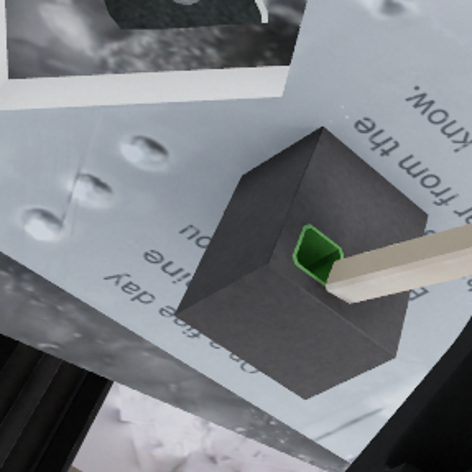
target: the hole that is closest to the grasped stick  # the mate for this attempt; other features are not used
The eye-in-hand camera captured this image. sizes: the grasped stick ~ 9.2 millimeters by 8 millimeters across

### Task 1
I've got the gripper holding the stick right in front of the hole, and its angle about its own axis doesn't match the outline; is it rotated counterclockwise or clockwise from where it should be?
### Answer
It's rotated 6° counterclockwise from where it should be.
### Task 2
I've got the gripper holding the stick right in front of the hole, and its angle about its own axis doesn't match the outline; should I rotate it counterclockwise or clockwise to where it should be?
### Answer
Rotate it 6° clockwise.
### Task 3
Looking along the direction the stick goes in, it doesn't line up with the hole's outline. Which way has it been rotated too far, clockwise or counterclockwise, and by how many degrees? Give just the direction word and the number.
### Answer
counterclockwise 6
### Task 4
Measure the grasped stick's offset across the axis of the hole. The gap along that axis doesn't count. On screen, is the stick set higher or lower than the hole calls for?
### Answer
lower
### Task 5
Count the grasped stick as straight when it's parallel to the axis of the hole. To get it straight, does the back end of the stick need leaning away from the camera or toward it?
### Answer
Away from the camera
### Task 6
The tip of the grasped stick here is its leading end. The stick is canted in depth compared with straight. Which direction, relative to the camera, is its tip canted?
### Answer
Away from the camera
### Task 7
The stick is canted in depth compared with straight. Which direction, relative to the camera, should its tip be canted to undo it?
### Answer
Toward the camera
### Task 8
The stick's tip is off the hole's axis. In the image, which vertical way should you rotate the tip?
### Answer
Down
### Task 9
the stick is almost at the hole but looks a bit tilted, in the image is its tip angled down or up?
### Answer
its tip is angled up.
